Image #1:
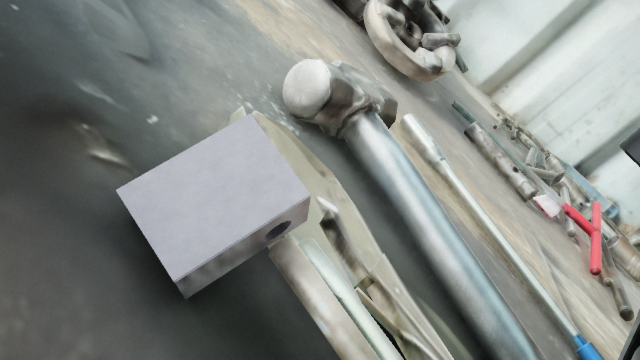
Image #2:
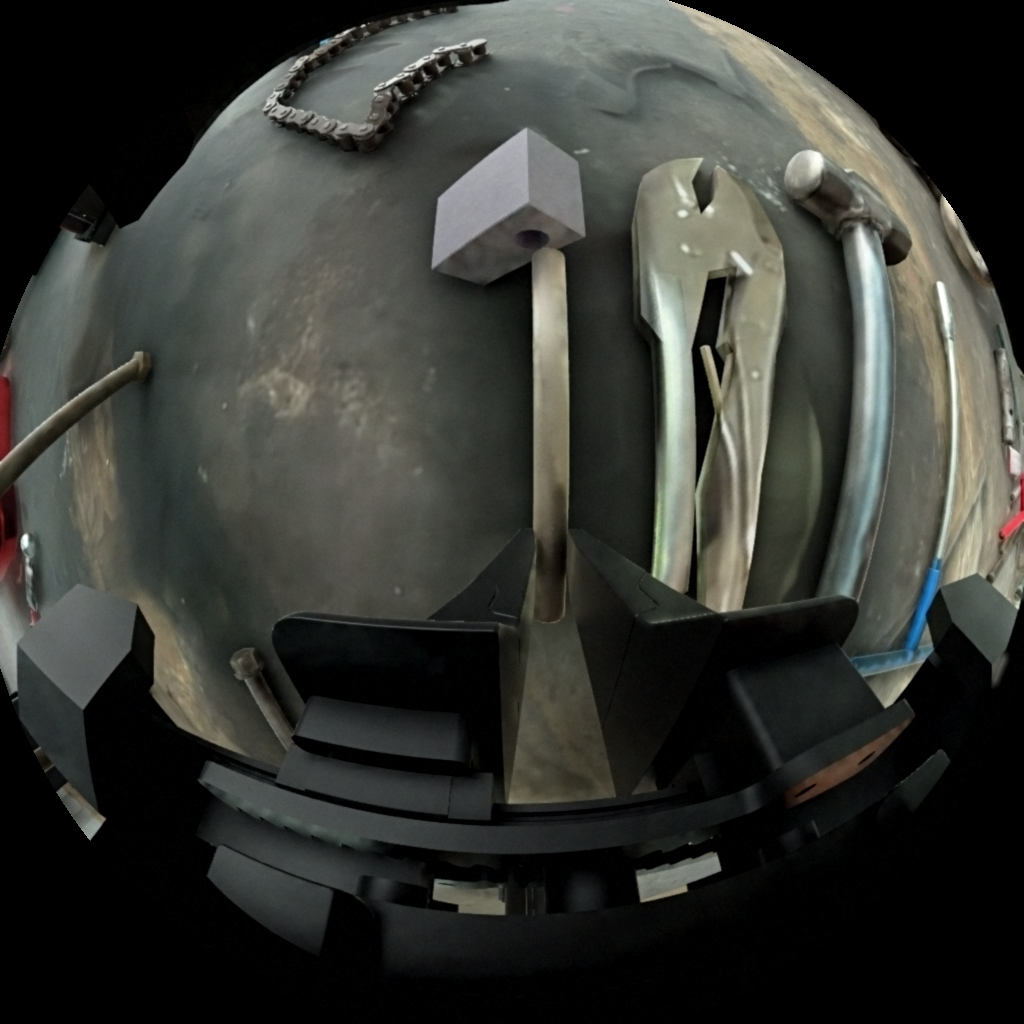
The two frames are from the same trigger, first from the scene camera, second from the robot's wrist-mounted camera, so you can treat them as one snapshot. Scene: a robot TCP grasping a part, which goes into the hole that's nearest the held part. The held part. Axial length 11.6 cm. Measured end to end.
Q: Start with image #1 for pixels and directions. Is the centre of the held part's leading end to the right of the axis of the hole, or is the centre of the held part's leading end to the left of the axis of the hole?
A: left
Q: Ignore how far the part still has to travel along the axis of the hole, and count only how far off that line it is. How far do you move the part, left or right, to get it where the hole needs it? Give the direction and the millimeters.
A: 2.0 mm right
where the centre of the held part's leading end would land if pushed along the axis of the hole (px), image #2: (547, 249)
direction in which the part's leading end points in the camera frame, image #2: [0.00, -0.99, -0.15]
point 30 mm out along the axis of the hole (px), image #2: (532, 325)
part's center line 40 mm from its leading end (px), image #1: (348, 342)
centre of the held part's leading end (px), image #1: (278, 243)
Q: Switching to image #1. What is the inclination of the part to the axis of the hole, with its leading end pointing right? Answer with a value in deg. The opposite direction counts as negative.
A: +0.1
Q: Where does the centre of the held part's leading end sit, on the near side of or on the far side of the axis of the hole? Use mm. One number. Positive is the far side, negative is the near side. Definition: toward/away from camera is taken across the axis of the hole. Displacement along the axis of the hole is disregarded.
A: +7.5
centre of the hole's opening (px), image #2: (531, 239)
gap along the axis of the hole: 1.9 mm
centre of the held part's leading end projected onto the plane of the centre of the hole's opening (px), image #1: (275, 239)
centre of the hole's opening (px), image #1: (277, 231)
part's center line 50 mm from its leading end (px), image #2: (551, 403)
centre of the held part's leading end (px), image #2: (548, 253)
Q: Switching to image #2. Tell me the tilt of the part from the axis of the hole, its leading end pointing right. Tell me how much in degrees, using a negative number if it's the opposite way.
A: -0.2
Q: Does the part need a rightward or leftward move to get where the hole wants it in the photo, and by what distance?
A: Leftward, 5.0 mm
